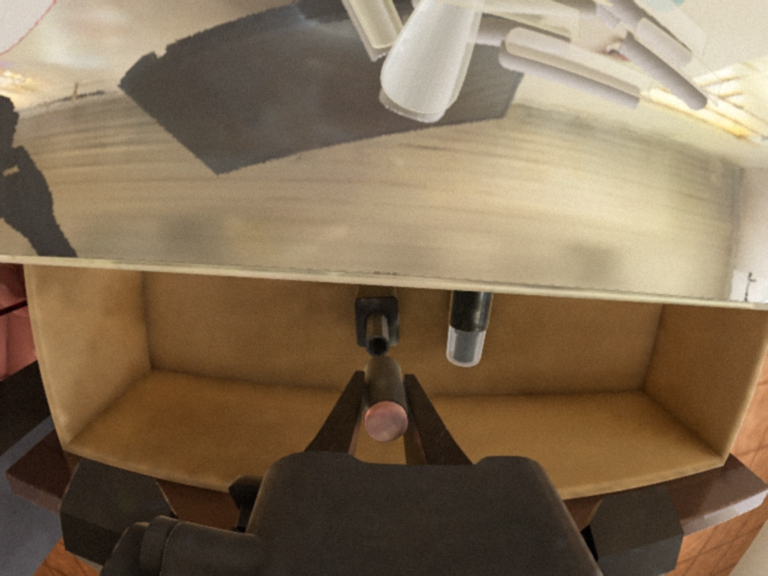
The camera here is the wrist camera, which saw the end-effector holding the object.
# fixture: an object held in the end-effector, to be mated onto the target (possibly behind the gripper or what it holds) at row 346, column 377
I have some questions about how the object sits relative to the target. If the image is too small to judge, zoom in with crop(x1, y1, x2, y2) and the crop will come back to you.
crop(320, 320, 440, 440)
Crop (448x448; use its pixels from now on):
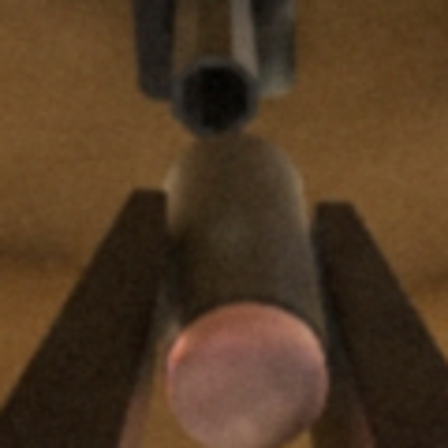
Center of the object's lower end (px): [233, 195]
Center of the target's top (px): [214, 97]
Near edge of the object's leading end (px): [231, 131]
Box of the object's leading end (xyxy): [163, 131, 302, 257]
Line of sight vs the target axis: 21°
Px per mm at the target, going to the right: 7.2
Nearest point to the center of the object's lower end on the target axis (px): [215, 170]
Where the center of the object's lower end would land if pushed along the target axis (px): [229, 121]
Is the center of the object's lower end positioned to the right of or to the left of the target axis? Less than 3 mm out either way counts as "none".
none
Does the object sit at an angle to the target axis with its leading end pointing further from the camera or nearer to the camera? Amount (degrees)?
Further, 1°
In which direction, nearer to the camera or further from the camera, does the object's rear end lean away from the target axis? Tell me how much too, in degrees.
Nearer, 1°
